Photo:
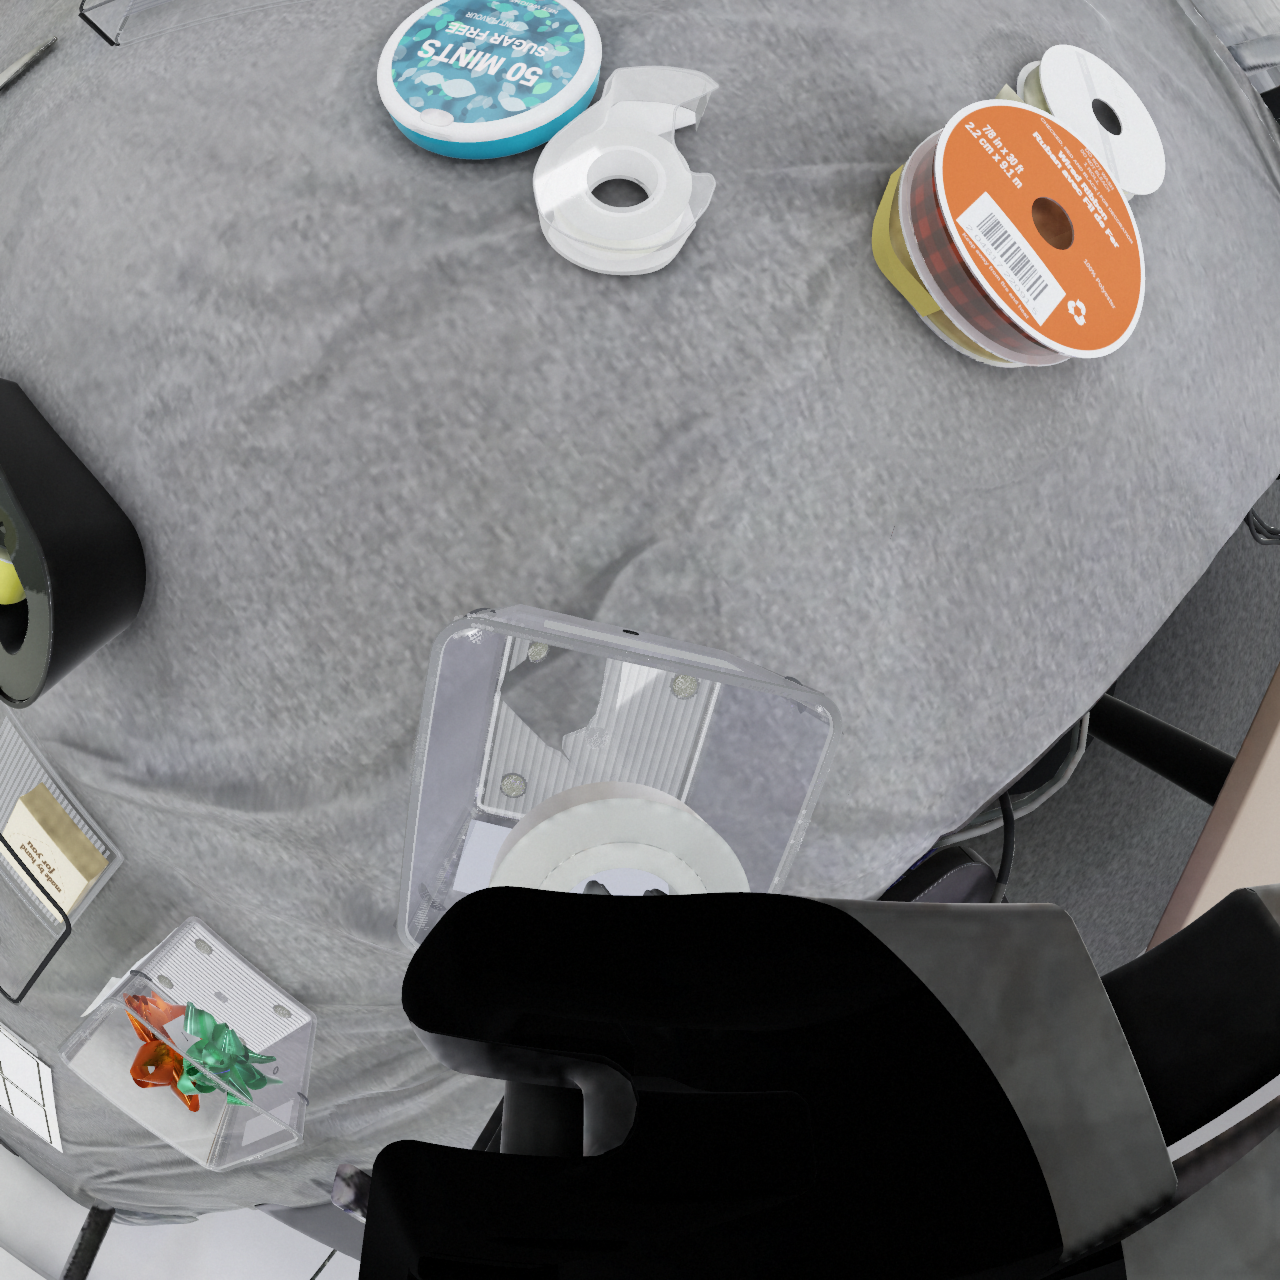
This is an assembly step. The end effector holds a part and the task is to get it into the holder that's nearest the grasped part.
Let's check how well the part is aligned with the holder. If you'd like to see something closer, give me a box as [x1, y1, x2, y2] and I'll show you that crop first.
[140, 430, 880, 1170]
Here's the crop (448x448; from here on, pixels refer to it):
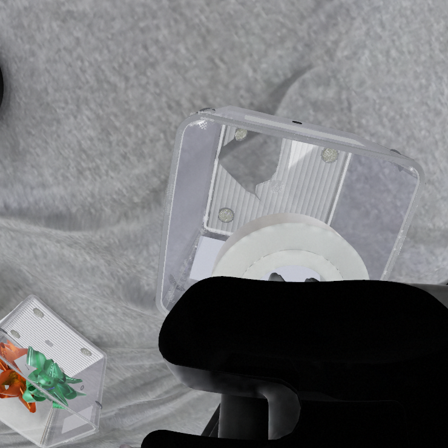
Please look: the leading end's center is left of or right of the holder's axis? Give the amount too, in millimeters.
0.0 mm
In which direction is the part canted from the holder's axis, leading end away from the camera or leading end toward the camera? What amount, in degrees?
16 degrees away
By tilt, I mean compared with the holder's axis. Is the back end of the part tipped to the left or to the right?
right
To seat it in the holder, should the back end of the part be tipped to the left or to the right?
left
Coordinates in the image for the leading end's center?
[284, 283]
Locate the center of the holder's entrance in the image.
[282, 252]
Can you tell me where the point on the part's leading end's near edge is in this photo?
[277, 212]
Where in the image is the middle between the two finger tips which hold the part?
[290, 284]
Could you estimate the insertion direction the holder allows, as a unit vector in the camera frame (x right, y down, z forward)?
[-0.09, -0.24, 0.97]
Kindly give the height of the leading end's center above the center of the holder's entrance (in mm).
20.8
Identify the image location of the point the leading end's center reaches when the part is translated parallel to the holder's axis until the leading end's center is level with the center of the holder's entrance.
[282, 253]
